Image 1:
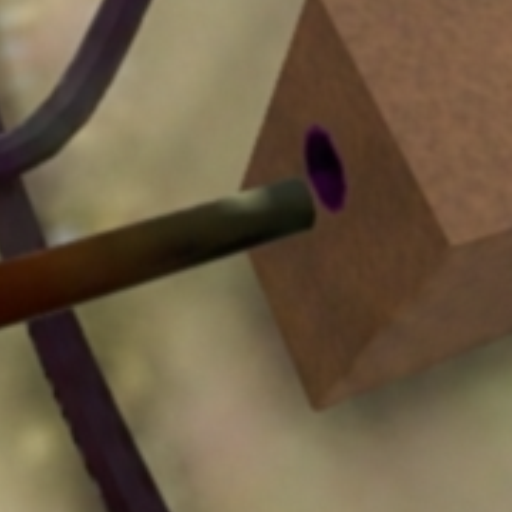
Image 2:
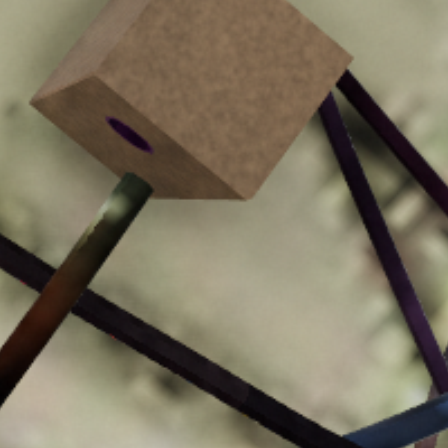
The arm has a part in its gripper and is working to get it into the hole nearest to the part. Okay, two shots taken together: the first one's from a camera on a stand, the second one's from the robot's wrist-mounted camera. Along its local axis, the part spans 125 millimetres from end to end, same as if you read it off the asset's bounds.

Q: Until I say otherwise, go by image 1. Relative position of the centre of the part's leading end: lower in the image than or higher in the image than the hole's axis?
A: Lower

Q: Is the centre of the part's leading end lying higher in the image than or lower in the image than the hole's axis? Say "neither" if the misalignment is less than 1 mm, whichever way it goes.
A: Lower

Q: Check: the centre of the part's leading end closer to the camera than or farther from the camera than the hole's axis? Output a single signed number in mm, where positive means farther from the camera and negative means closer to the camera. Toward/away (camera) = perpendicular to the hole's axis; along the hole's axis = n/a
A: -5.8

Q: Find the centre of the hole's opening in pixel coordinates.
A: x=324, y=169

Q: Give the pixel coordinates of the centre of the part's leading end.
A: x=304, y=203

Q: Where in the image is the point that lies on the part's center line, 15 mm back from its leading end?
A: x=144, y=246

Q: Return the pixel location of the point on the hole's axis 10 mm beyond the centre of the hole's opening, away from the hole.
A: x=231, y=193

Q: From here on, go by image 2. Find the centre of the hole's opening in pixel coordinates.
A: x=129, y=134

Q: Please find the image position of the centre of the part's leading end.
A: x=140, y=181

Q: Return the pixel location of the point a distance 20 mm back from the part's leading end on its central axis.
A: x=61, y=286

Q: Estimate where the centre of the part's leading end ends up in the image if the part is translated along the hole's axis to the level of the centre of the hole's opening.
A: x=161, y=153

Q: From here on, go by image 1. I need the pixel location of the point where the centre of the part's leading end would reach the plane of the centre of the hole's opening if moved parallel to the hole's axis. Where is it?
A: x=355, y=189

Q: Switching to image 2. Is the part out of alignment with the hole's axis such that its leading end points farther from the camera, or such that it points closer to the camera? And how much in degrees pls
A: 0 deg
